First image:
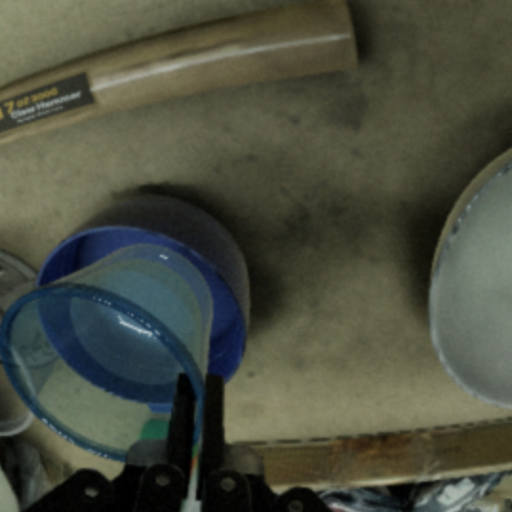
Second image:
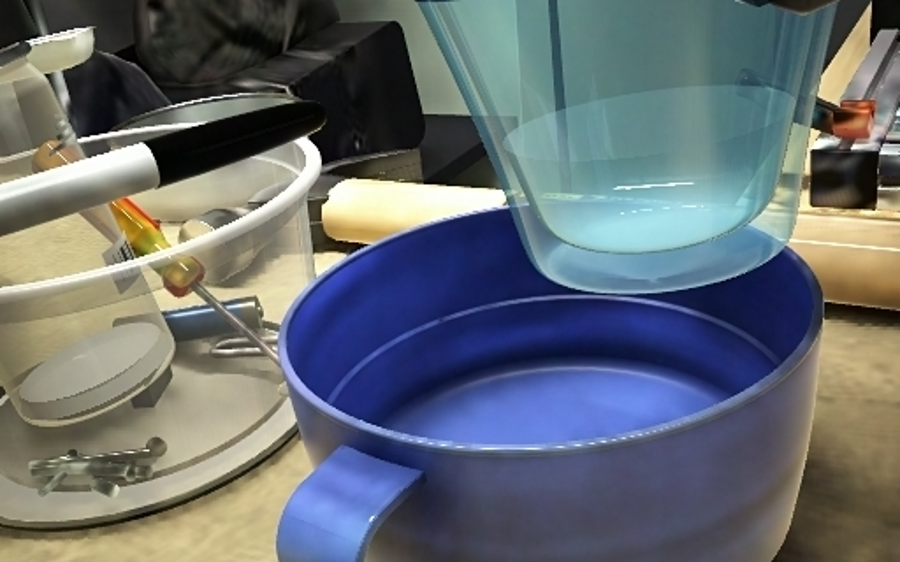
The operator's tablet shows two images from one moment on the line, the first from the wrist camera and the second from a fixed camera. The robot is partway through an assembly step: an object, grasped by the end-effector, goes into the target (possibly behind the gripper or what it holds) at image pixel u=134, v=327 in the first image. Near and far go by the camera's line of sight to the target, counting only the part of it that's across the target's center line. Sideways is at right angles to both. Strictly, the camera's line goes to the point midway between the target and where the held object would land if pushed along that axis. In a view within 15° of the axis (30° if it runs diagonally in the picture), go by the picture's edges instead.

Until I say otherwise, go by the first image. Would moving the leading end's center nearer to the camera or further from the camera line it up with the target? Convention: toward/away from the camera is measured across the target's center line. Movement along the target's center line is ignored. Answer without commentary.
further
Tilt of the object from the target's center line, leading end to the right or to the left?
right
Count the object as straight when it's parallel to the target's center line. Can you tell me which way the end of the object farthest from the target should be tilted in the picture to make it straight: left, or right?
Right
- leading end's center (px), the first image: (156, 295)
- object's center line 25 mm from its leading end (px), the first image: (133, 328)
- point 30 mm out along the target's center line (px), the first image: (113, 369)
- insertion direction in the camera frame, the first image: [0.25, -0.57, 0.78]
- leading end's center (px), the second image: (658, 248)
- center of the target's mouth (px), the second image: (540, 294)
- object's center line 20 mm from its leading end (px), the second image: (647, 154)
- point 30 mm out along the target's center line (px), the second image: (526, 152)
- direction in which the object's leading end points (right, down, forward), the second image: [0.18, 0.92, 0.34]
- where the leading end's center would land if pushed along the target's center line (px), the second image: (659, 265)
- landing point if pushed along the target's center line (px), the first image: (158, 290)
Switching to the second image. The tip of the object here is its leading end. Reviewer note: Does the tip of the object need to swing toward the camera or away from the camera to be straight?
The tip needs to swing 4° away from the camera.
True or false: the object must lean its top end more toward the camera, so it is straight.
True
